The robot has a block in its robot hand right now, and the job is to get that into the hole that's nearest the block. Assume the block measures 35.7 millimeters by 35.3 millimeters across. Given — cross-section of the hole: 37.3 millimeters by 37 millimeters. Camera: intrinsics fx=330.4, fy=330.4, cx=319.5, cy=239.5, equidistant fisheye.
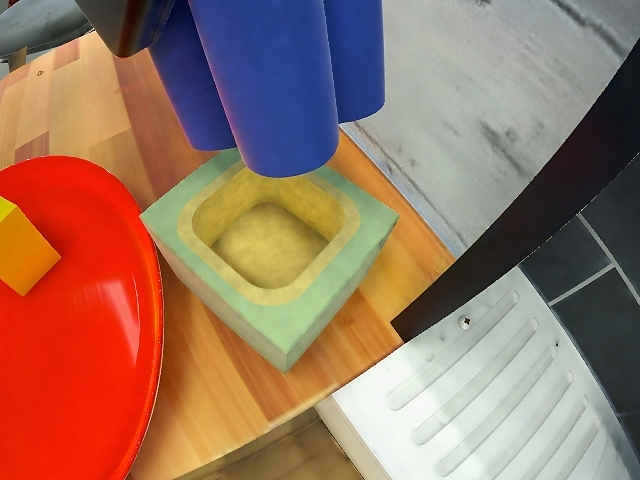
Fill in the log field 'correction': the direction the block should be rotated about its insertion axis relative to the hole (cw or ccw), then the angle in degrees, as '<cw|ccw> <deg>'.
cw 3
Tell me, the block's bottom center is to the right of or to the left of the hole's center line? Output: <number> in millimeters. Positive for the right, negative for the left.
+3.9
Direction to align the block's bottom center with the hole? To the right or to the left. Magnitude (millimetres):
Left, 3.9 mm
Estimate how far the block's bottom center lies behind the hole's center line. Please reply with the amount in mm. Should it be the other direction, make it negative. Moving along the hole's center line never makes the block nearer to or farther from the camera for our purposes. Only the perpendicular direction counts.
+3.1
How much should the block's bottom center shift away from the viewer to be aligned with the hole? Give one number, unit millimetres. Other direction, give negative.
-3.1
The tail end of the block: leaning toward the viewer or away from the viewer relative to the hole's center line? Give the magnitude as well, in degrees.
Away, 8°
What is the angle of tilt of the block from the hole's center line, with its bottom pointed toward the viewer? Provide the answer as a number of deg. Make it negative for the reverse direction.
+8
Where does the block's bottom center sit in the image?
(284, 113)
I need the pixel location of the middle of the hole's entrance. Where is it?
(268, 216)
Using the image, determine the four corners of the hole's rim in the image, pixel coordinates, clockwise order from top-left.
(179, 221), (265, 151), (356, 213), (273, 303)
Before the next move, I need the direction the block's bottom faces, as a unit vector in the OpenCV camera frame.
[0.13, 0.59, 0.79]
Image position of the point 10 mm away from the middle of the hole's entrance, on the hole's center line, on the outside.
(267, 195)
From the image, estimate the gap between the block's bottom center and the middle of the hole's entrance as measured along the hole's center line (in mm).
35.0 mm
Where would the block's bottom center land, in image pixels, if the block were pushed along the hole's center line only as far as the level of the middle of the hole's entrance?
(281, 207)
